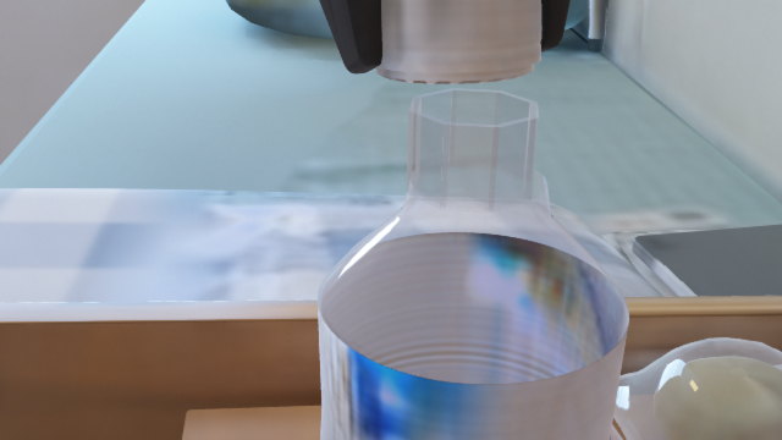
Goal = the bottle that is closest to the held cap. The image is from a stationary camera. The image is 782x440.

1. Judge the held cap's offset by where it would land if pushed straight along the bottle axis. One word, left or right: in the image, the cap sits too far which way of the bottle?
left
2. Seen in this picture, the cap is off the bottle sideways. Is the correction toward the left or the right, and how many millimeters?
Toward the right, 4 mm
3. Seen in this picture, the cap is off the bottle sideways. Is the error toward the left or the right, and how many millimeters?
Toward the left, 4 mm
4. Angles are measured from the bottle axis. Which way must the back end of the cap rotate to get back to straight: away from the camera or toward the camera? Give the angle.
Toward the camera, 7°
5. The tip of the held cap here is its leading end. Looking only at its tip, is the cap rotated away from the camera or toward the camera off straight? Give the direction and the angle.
Toward the camera, 7°
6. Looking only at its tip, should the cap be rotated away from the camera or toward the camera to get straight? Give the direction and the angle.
Away from the camera, 7°
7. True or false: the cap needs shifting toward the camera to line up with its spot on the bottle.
False
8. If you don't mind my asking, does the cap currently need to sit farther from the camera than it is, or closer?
farther
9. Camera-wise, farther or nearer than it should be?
Nearer
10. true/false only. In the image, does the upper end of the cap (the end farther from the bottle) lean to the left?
true
